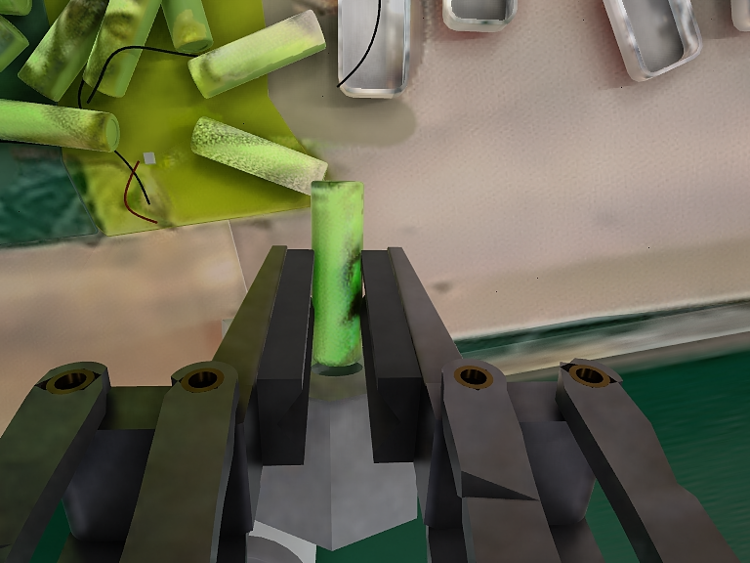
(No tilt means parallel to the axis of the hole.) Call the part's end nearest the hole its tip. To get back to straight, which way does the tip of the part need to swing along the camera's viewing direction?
Toward the camera
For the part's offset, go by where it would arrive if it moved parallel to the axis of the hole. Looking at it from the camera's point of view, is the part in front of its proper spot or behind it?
behind
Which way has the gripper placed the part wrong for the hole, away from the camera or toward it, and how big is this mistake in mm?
Away from the camera, 4.1 mm.
